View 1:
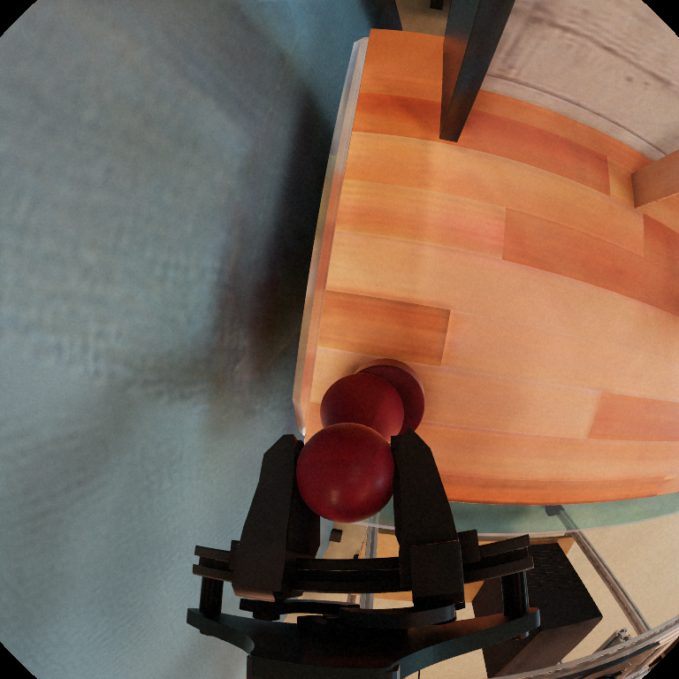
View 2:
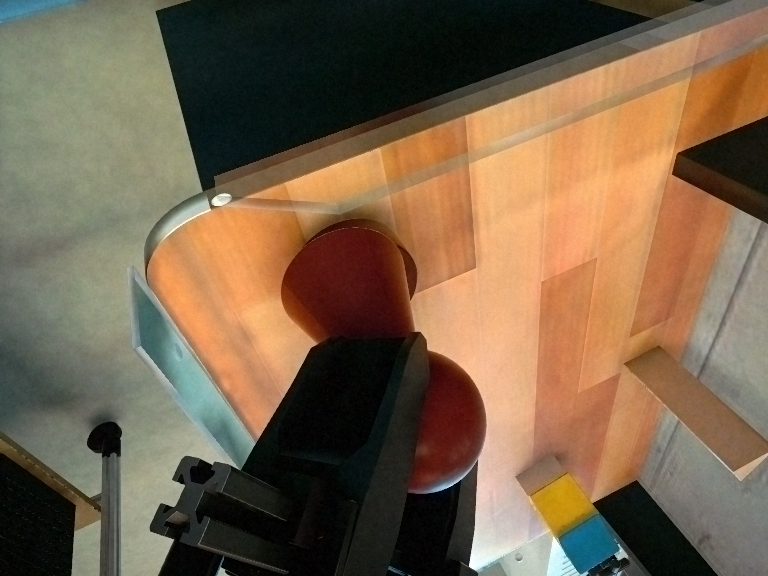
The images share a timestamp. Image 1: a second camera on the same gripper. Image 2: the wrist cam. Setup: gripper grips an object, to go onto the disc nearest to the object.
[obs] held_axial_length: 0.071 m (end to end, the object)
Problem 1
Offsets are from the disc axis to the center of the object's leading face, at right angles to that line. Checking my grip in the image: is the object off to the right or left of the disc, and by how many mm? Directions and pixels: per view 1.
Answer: Left, 9 mm

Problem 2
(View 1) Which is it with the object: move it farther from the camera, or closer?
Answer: Move it closer to the camera, 4 mm.

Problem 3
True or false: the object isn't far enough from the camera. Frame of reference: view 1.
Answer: False
